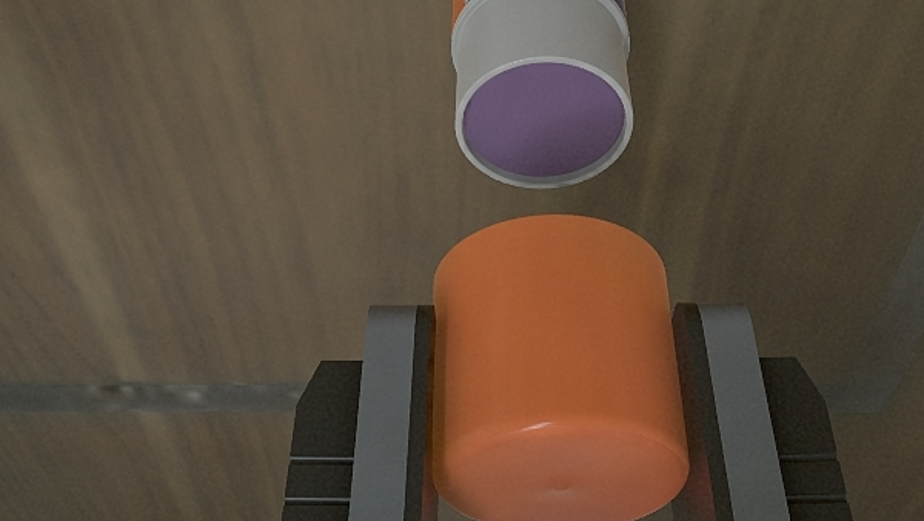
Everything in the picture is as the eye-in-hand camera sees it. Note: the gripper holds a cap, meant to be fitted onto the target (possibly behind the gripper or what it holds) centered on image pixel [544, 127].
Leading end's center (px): (549, 285)
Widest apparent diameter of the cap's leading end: 232 px
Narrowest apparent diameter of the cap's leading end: 132 px
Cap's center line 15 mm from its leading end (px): (555, 400)
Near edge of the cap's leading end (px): (545, 213)
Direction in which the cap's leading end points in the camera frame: [-0.01, -0.76, 0.65]
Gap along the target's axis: 29.5 mm
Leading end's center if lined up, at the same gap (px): (552, 295)
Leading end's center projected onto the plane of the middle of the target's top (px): (540, 118)
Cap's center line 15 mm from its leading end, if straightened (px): (554, 395)
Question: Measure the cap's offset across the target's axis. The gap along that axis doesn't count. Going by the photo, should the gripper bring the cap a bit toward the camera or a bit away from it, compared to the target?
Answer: A bit away from the camera, 1.8 mm.
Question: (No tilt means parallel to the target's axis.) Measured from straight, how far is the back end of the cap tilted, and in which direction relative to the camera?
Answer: 4°, away from the camera
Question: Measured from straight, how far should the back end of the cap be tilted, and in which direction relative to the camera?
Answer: 4°, toward the camera
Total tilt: 4 degrees
